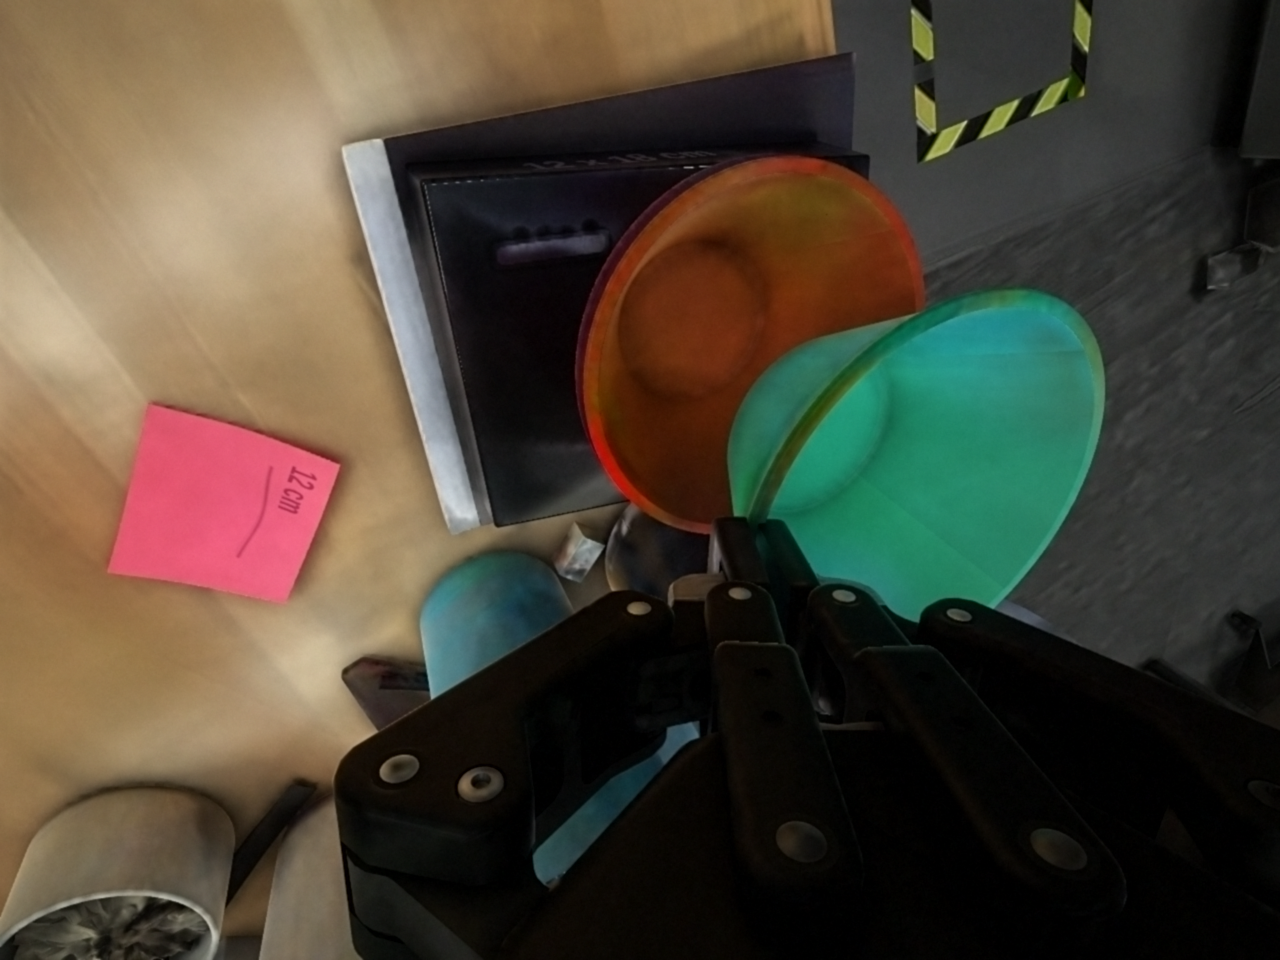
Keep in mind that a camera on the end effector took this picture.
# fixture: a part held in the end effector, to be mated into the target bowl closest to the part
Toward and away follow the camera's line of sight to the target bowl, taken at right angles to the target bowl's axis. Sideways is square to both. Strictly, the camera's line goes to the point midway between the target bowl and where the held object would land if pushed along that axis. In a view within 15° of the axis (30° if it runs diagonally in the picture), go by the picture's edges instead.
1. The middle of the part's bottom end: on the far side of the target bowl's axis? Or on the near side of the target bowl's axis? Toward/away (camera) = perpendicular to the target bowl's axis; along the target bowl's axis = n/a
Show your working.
Leading end at (808, 427), target bowl at (768, 368)
Gap along the axis ≈ 4.0 mm
Pushed straight in, it lands at (801, 423)
Its miss has a component of 58.1 px to the far side
Scale that way ≈ 2.4 px/mm
Offset = 58.1 / 2.4 = 24.2 mm
Answer: far side

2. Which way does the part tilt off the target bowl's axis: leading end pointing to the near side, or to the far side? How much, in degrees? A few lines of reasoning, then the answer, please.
If it were straight, the part would be seen about 42° from end-on
It's seen about 46° from end-on
Its back end leans 46 - 42 = 4° to the far side, so its leading end points to the near side
Answer: near side, 4°
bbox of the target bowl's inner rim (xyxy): [599, 173, 915, 523]
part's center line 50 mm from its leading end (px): (917, 502)
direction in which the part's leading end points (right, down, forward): [-0.41, -0.47, 0.78]
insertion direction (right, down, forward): [-0.36, -0.44, 0.82]
